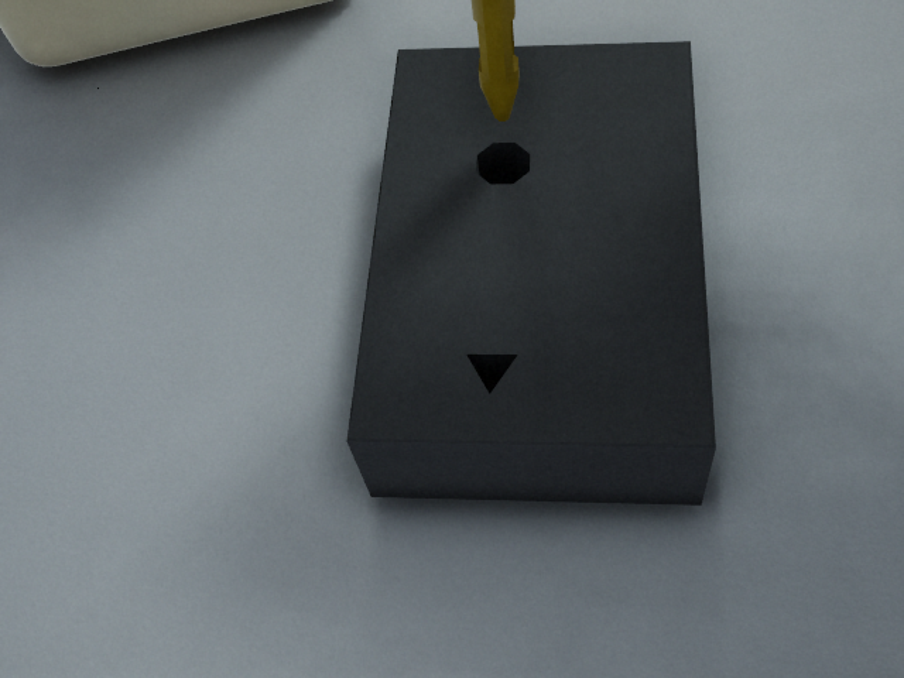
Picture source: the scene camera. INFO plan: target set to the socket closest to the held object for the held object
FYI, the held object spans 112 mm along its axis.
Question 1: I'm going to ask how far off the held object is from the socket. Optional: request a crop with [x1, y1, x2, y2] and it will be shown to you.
[390, 0, 630, 240]
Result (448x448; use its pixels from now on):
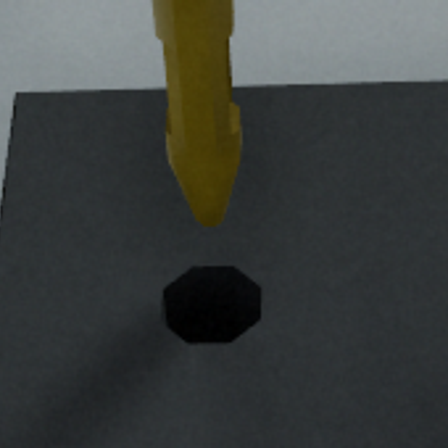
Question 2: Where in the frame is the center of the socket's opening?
(211, 304)
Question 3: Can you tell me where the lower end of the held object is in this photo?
(210, 218)
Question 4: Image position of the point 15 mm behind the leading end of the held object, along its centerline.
(201, 111)
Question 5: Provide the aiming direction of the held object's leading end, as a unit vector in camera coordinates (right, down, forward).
[0.10, 0.50, 0.86]
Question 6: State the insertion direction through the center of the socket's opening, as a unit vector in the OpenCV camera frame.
[0.10, 0.51, 0.85]
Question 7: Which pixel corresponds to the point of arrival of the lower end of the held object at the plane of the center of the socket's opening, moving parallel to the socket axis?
(215, 269)
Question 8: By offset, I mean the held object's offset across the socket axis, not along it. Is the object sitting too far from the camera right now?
Yes
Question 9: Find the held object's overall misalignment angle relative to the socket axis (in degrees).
1 degree
